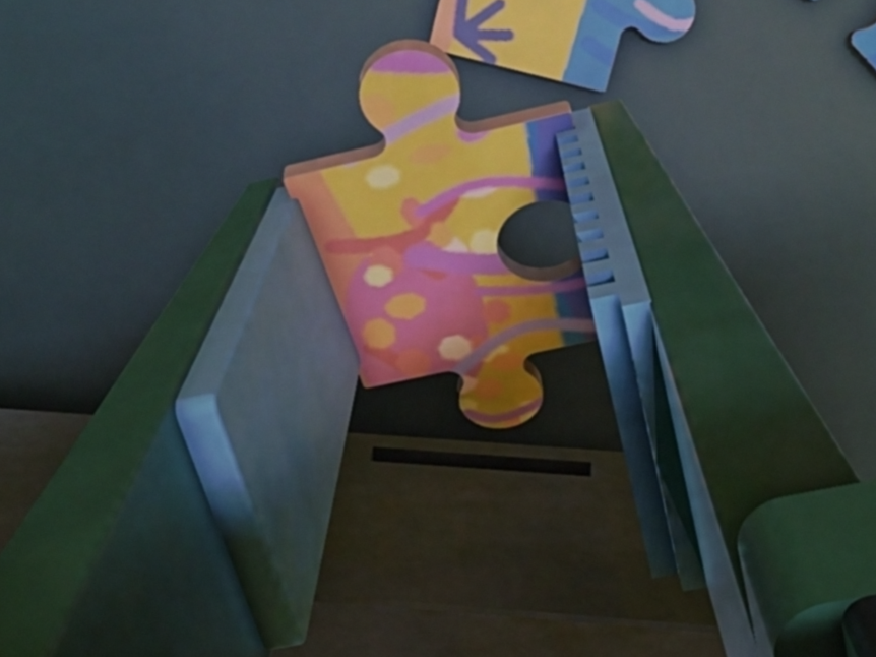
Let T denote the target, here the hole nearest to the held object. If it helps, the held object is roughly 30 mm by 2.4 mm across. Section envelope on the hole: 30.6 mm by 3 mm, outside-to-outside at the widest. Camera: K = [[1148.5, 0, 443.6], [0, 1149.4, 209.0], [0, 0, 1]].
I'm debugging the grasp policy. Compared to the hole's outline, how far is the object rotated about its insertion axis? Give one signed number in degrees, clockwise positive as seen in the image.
-6°
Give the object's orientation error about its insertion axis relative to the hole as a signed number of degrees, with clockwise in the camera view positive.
-6°
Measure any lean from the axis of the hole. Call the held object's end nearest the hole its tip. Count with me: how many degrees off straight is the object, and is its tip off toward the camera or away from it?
8 degrees, away from the camera.
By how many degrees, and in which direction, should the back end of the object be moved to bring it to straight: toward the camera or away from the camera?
8°, away from the camera
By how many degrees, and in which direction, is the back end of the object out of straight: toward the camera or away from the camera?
8°, toward the camera
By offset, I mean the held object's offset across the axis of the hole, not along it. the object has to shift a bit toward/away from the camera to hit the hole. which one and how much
away, 14 mm
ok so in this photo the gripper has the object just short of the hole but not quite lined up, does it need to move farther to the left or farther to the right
farther to the left
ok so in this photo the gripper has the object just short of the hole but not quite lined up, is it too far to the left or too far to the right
too far to the right
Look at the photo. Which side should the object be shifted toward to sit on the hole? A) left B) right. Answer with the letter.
A
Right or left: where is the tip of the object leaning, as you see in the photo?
right
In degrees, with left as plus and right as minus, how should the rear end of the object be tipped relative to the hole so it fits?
-15°
